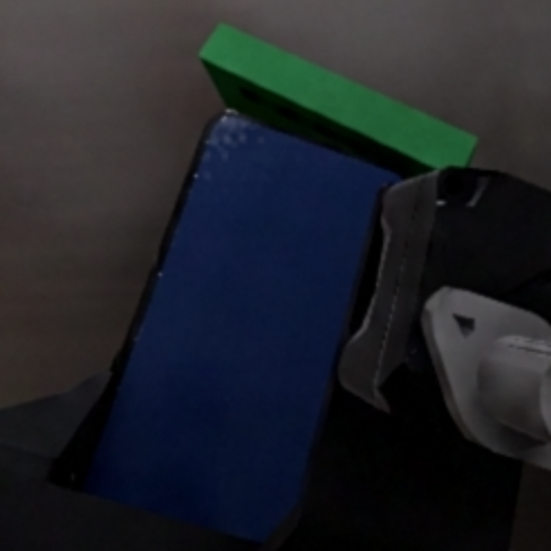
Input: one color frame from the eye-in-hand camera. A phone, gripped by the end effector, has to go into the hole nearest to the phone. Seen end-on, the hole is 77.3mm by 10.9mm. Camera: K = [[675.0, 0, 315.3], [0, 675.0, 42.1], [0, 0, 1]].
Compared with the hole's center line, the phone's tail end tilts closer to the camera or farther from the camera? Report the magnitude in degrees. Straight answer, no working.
Closer, 9.9°
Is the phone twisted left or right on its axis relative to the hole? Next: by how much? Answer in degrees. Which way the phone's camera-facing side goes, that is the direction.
Right, 20.2°
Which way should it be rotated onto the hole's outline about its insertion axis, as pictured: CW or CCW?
CCW
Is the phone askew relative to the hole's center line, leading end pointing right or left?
Left
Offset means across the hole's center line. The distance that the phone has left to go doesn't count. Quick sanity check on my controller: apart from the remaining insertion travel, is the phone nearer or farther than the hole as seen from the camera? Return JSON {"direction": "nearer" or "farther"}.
{"direction": "nearer"}
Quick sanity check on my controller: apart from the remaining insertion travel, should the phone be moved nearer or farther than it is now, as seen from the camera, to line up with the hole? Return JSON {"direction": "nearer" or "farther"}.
{"direction": "farther"}
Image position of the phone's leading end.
[316, 142]
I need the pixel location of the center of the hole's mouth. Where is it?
[324, 130]
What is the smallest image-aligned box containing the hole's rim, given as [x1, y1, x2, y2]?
[238, 85, 417, 177]
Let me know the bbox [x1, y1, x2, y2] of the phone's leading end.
[224, 108, 405, 174]
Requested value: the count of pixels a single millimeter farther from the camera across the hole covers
0.8
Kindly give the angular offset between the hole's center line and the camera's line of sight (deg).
73.5°
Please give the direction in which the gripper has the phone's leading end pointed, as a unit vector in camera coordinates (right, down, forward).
[0.24, -0.81, 0.54]
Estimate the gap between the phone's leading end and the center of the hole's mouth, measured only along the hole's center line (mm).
11.8 mm
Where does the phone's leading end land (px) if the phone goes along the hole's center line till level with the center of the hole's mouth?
[332, 113]
